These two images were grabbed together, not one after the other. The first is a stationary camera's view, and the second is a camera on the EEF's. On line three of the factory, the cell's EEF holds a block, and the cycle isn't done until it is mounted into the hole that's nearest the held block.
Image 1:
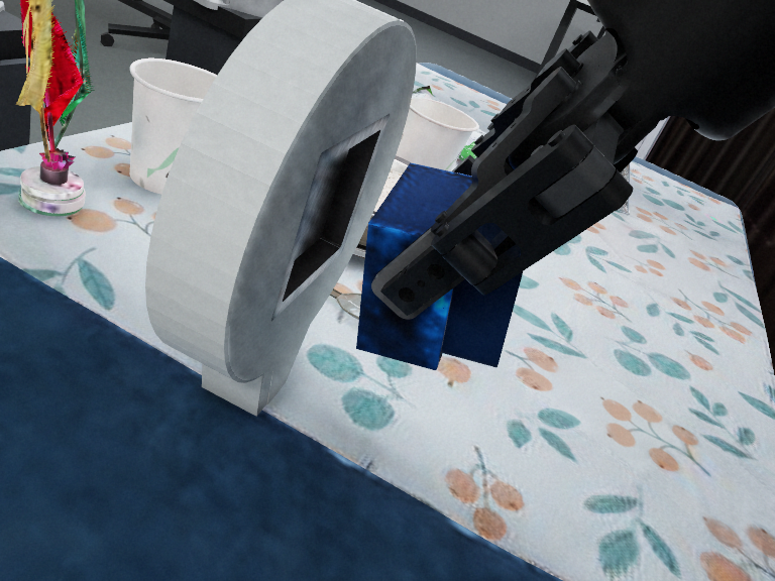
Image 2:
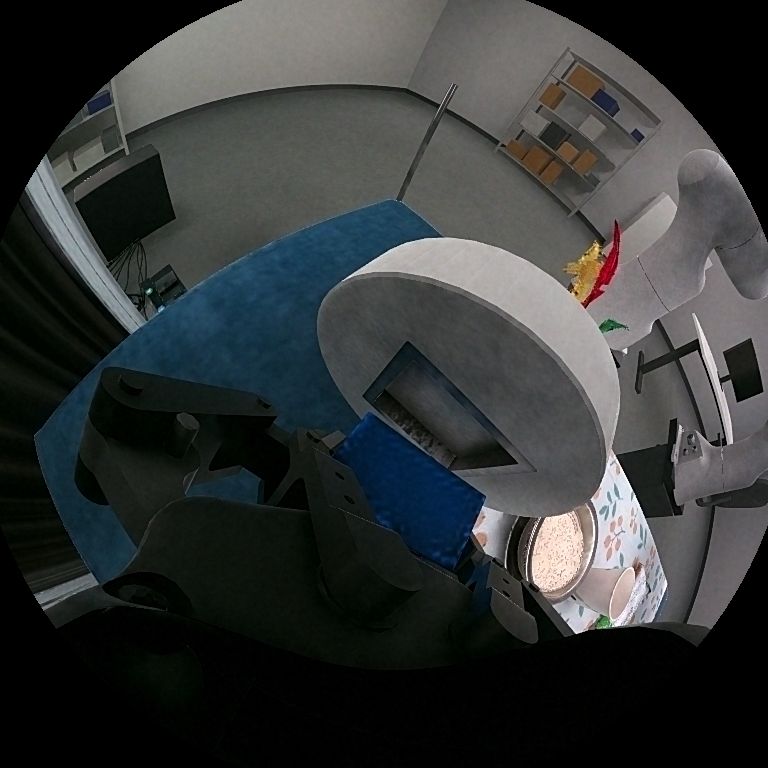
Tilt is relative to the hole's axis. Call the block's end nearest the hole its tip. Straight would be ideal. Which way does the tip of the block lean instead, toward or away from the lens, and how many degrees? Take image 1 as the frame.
Away from the lens, 3°
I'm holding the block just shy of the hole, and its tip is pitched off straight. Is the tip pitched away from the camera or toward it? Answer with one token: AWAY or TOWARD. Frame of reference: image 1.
AWAY
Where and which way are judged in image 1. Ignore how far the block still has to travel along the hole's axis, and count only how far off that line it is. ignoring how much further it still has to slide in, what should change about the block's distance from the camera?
make it closer
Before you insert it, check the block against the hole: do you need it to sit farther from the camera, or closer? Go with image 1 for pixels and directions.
Closer
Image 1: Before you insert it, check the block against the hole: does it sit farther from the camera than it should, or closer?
Farther
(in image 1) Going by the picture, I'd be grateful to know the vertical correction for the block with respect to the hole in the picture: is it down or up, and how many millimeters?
Up, 6.5 mm
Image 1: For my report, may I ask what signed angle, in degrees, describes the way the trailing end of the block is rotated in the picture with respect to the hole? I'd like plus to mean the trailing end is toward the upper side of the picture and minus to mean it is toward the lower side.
+12°
